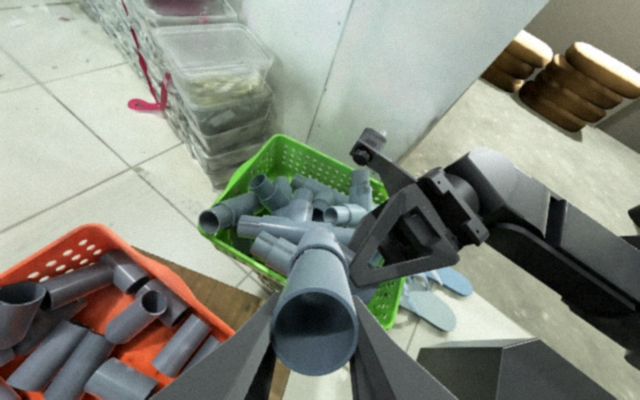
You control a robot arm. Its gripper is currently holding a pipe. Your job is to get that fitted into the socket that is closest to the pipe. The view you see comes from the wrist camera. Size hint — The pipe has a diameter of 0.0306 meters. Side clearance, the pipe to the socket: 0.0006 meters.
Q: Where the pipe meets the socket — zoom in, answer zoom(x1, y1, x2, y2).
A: zoom(250, 200, 400, 350)
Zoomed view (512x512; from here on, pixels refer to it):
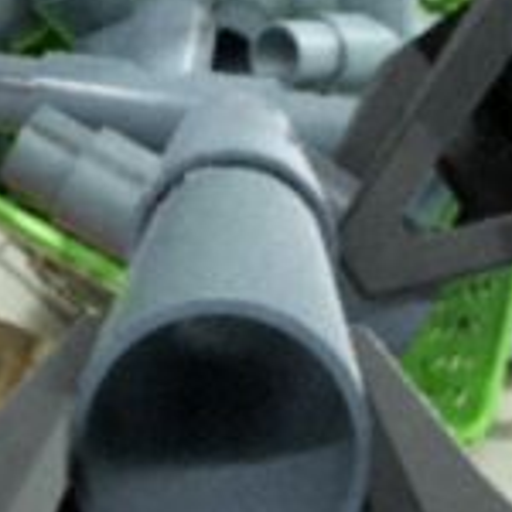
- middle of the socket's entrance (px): (231, 254)
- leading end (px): (232, 258)
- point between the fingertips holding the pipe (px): (223, 357)
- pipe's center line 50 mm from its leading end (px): (221, 415)
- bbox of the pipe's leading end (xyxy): [142, 168, 323, 347]
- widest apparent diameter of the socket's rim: 186 px
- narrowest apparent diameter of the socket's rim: 183 px
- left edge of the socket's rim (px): (138, 251)
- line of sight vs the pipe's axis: 19 deg
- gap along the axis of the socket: 7.1 mm
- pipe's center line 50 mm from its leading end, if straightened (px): (228, 405)
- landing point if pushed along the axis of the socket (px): (233, 245)
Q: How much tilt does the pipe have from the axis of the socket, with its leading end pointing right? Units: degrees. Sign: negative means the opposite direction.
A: 1
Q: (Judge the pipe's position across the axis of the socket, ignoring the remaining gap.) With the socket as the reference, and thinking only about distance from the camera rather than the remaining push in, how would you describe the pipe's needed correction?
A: Further from the camera
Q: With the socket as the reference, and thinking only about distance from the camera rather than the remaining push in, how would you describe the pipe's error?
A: Closer to the camera than the target
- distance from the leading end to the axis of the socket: 1.5 mm
